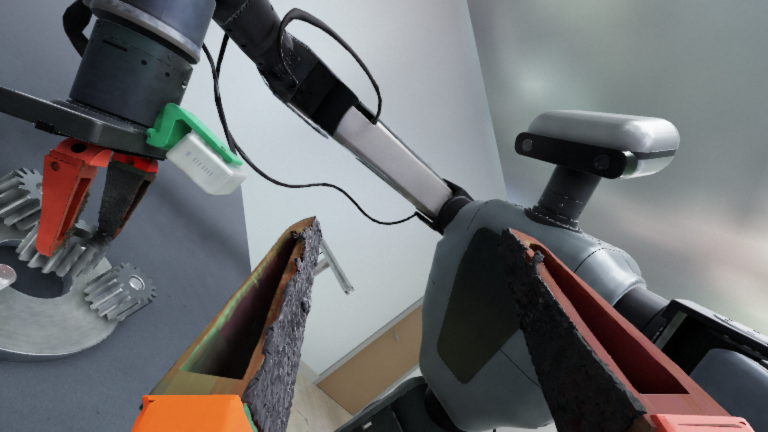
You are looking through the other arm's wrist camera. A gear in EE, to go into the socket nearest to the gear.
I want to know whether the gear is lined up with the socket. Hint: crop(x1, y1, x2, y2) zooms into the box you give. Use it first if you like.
crop(0, 200, 170, 370)
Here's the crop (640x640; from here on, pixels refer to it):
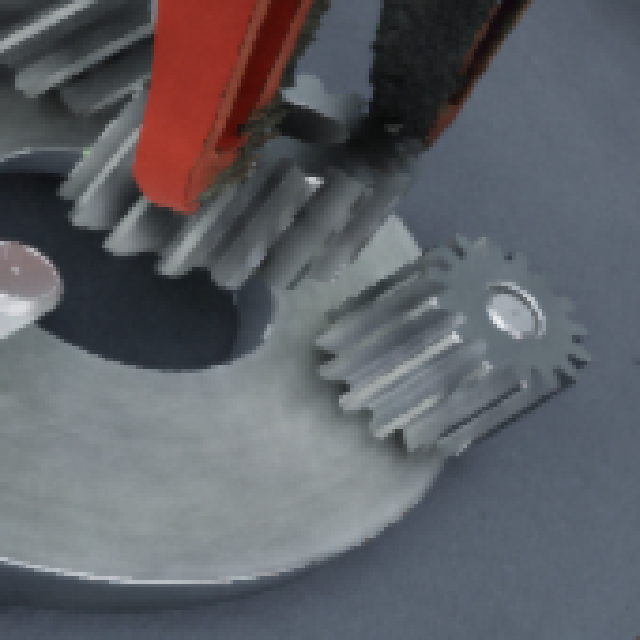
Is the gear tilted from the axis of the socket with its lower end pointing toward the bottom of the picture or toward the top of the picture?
down
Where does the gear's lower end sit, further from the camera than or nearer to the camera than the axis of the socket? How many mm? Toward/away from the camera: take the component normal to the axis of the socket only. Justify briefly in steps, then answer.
Lower end at (216, 224), socket at (134, 258)
Gap along the axis ≈ 13.2 mm
Pushed straight in, it lands at (147, 264)
Its miss has a component of 3.3 px further from the camera
Scale that way ≈ 4.24 px/mm
Offset = 3.3 / 4.24 = 0.8 mm
Answer: further, 0.8 mm
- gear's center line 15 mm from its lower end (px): (265, 162)
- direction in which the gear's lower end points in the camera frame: [-0.60, 0.80, -0.04]
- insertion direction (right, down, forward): [-0.81, 0.55, -0.17]
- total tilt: 20°
